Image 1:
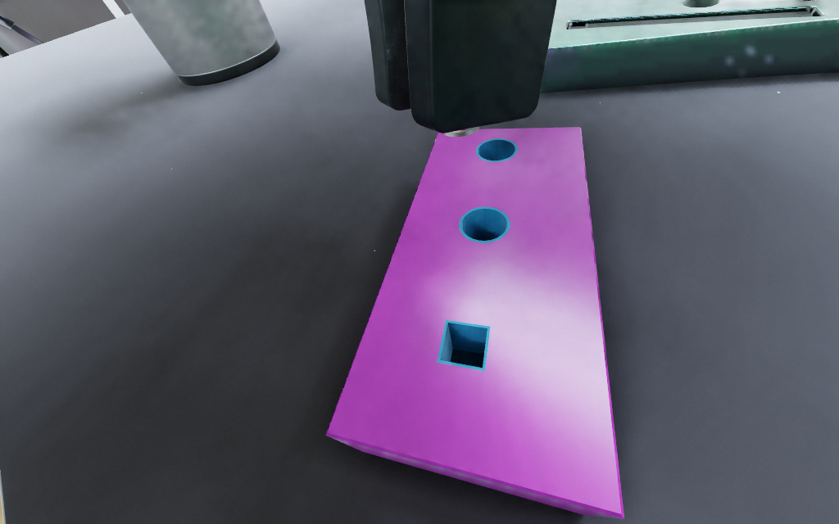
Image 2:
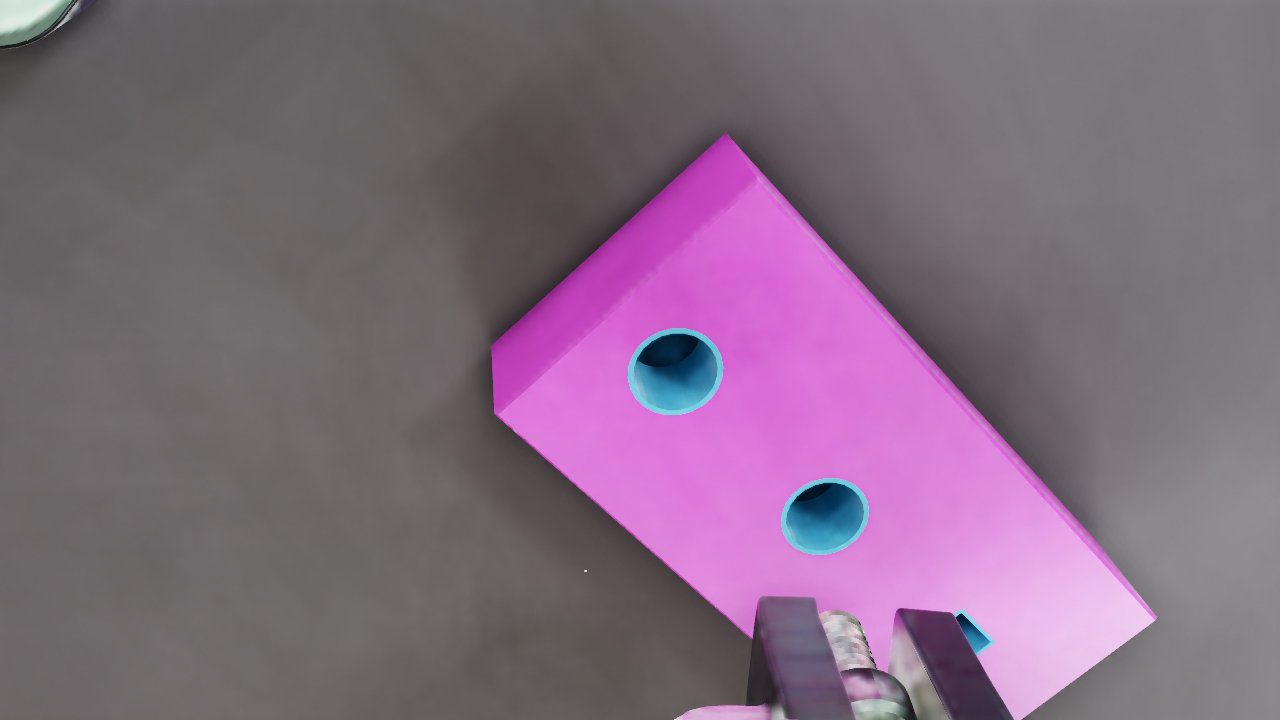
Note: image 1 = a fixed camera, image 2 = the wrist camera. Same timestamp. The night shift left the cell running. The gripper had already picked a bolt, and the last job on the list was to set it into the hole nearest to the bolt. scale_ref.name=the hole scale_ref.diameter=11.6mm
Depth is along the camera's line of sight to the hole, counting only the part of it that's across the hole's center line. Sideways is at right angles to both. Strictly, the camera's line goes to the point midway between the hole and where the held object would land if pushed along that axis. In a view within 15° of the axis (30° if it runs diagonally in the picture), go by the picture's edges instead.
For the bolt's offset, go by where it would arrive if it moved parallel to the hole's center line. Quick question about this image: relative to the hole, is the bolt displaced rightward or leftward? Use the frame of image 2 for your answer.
It's displaced leftward.

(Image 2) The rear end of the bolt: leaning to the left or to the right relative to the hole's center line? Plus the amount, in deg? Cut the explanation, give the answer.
Left, 3°

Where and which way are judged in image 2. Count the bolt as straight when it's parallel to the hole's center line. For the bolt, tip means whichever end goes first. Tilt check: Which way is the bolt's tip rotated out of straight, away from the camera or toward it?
The tip is rotated 6° away from the camera.

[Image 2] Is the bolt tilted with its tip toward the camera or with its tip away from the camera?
It's tilted 6° with its tip away from the camera.

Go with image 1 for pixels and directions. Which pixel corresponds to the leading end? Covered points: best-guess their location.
(460, 128)

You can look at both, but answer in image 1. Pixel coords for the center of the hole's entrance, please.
(484, 223)

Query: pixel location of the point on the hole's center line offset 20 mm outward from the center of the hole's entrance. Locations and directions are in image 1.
(484, 157)

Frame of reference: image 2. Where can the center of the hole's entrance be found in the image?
(825, 517)

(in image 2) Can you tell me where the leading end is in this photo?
(833, 636)

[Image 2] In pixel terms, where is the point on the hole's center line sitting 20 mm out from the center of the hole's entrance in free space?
(862, 596)

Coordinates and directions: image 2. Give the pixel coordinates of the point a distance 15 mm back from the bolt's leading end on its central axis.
(855, 706)

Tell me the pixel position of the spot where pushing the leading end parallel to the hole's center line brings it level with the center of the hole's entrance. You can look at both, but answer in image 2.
(789, 530)

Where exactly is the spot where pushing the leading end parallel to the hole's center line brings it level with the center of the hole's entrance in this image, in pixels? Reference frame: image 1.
(465, 217)
